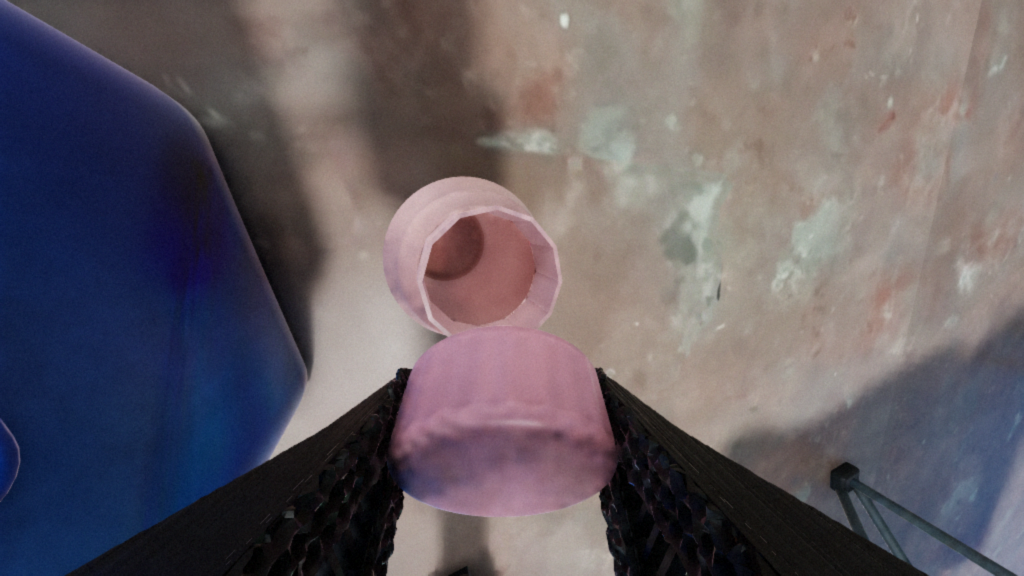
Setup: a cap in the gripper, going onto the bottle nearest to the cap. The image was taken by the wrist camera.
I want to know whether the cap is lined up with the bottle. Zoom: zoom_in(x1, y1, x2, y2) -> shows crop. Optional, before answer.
zoom_in(300, 96, 780, 576)
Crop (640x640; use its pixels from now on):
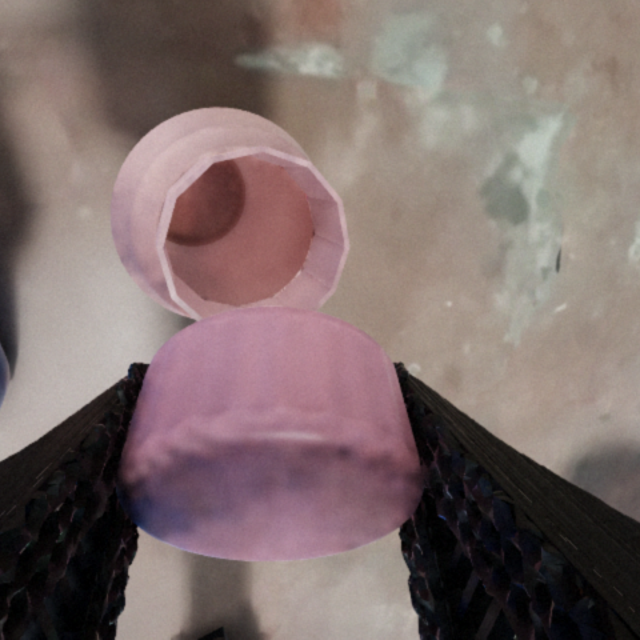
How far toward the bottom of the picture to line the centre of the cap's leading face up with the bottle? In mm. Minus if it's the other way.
-28.1
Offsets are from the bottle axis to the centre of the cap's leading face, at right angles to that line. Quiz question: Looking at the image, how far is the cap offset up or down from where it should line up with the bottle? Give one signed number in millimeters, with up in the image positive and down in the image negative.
-28.1 mm
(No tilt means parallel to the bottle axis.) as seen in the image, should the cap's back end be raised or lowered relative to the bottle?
it should be raised.
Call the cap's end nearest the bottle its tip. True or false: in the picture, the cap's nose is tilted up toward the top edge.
True
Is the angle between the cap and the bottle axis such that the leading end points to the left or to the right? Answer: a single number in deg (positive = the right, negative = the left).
14
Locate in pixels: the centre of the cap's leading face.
(272, 386)
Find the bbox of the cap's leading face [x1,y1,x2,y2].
[151, 301, 391, 446]
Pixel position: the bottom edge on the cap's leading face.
(273, 446)
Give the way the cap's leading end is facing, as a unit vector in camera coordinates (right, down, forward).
[-0.01, -0.61, 0.79]
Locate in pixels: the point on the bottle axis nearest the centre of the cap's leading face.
(277, 261)
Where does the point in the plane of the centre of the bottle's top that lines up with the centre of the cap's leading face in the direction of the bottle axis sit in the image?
(256, 355)
